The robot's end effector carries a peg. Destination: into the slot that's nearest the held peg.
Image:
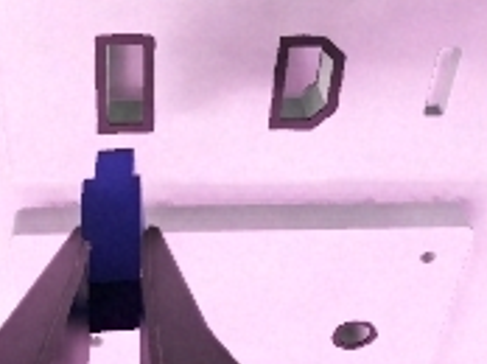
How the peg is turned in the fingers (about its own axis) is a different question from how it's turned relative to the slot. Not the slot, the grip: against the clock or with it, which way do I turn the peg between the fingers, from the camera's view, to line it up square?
with
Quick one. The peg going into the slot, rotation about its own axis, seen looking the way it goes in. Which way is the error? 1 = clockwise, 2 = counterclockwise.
2
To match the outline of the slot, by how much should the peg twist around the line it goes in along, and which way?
Clockwise, 5°.
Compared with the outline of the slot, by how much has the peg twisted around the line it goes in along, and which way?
Anticlockwise, 5°.
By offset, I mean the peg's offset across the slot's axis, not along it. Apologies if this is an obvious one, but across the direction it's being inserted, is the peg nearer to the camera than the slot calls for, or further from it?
further
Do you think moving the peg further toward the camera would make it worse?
No
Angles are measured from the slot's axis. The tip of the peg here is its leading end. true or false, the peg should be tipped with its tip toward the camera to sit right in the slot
true
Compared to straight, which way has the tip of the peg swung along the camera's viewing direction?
Away from the camera
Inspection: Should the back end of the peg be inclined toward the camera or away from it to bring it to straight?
The back end should be inclined 5° away from the camera.
